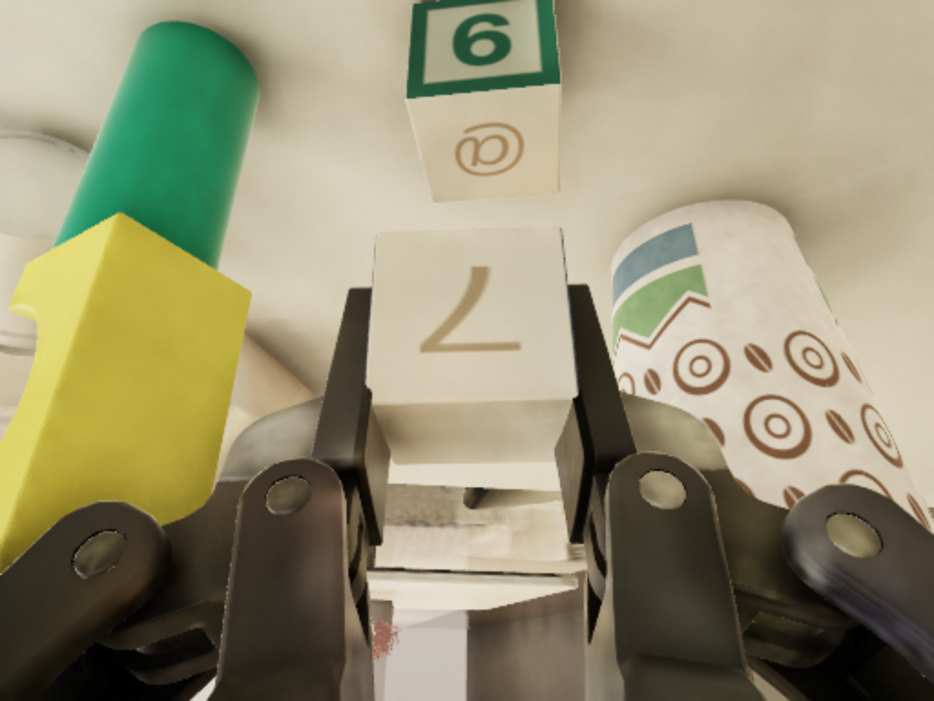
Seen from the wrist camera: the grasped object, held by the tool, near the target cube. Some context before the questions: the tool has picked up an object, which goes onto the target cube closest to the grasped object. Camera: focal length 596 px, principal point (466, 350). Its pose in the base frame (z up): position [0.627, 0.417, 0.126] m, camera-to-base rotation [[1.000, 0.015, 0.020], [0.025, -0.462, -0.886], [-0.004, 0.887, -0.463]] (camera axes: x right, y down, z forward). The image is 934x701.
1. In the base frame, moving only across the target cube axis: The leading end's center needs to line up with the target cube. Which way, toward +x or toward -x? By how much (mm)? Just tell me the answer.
3.9 mm +x
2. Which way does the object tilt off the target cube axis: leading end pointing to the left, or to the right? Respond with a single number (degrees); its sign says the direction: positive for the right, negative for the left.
-1
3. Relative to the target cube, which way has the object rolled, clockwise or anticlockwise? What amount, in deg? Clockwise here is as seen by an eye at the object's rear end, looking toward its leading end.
5° clockwise
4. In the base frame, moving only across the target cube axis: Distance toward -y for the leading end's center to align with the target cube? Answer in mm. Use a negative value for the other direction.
1.6
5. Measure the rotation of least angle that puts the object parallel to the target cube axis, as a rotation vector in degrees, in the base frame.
[0, -1, 0]
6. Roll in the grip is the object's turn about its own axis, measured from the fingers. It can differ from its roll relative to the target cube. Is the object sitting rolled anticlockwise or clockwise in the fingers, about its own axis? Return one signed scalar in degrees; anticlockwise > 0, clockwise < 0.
1
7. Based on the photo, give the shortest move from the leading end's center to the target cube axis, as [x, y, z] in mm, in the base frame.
[3.9, -1.6, 0.0]
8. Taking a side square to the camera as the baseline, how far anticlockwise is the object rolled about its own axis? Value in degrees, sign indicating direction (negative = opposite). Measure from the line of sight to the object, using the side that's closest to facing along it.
1
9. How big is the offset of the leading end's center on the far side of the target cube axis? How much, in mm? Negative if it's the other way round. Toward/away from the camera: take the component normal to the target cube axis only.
-1.8
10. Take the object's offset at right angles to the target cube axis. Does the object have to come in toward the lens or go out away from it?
out
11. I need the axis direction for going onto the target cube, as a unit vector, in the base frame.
[0.00, 0.00, -1.00]
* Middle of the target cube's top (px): (489, 150)
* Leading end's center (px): (471, 279)
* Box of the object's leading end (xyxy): [374, 224, 562, 322]
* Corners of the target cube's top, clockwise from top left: (403, 98), (563, 82), (560, 194), (431, 204)
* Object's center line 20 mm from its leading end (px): (472, 379)
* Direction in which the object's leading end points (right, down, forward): [-0.01, -0.89, 0.46]
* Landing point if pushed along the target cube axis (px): (471, 144)
